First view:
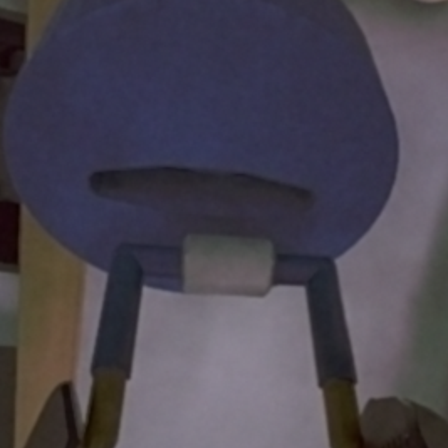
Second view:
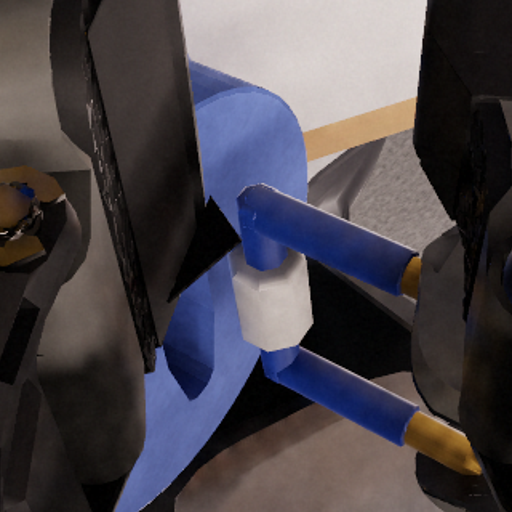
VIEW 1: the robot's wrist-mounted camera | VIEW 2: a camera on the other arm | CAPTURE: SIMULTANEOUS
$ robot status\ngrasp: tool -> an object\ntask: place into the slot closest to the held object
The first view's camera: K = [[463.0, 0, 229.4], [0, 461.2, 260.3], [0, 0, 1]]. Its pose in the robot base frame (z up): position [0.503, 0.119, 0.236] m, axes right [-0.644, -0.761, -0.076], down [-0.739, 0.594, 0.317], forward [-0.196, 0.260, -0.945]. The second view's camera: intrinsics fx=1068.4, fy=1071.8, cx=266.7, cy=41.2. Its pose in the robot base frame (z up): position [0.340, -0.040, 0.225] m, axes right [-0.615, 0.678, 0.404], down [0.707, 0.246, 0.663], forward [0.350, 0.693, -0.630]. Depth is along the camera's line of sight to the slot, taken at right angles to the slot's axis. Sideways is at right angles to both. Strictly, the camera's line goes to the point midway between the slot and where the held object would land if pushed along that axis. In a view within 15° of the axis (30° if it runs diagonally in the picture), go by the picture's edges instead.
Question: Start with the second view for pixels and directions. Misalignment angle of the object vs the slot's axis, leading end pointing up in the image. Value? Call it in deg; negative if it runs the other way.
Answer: 0

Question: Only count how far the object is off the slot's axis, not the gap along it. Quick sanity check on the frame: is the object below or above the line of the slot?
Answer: Above
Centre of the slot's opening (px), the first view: (203, 193)
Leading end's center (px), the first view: (226, 242)
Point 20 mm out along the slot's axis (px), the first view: (201, 240)
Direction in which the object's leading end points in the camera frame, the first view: [-0.01, -0.79, 0.61]
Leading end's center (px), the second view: (241, 275)
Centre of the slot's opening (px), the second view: (185, 311)
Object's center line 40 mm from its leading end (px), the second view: (381, 343)
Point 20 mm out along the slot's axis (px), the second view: (250, 345)
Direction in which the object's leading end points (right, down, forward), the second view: [-0.83, -0.29, 0.47]
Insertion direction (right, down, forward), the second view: [-0.83, -0.30, 0.47]
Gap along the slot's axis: 10.5 mm
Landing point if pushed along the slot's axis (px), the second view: (207, 258)
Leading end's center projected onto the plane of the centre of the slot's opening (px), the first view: (226, 219)
